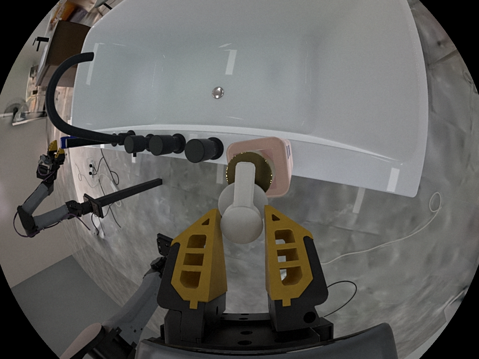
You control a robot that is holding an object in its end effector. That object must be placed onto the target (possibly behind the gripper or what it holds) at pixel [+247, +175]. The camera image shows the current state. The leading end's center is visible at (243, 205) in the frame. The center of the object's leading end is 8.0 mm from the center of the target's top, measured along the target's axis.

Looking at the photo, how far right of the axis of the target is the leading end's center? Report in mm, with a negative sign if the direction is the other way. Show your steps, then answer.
Leading end at (243, 205), target at (247, 175)
Gap along the axis ≈ 8.0 mm
Pushed straight on, it lands at (245, 201)
Its miss has a component of 1.7 px left
Scale that way ≈ 1.12 px/mm
Offset = 1.7 / 1.12 = 1.5 mm
Final answer: -1.5
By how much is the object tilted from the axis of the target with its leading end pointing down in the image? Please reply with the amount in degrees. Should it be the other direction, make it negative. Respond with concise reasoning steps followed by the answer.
Leading end at (243, 205)
30 mm back along its center line: (242, 221)
If it were straight, that would be at (230, 220)
The difference has a component of 0.0 px down in the image
At about 1.3 px/mm, that's 0.0 / 1.3 = 0.0 mm
Its tail end leans asin(0.0 / 30) = 0° that way
Final answer: 0
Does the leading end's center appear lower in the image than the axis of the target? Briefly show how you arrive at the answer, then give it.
Leading end at (243, 205), target at (247, 175)
Gap along the axis ≈ 8.0 mm
Pushed straight on, it lands at (245, 201)
Its miss has a component of 26.1 px down in the image
Scale that way ≈ 1.12 px/mm
Offset = 26.1 / 1.12 = 23.3 mm
Final answer: Yes
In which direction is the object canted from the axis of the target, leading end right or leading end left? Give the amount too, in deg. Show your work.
Leading end at (243, 205)
30 mm back along its center line: (242, 221)
If it were straight, that would be at (230, 220)
The difference has a component of 11.5 px right
At about 1.4 px/mm, that's 11.5 / 1.4 = 8.2 mm
Its tail end leans asin(8.2 / 30) = 16° that way, so its leading end points left
Final answer: Left, 16 degrees
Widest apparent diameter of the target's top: 48 px
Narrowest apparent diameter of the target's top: 45 px
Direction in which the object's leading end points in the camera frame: [0.05, -0.23, 0.97]
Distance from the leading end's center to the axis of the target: 23.4 mm
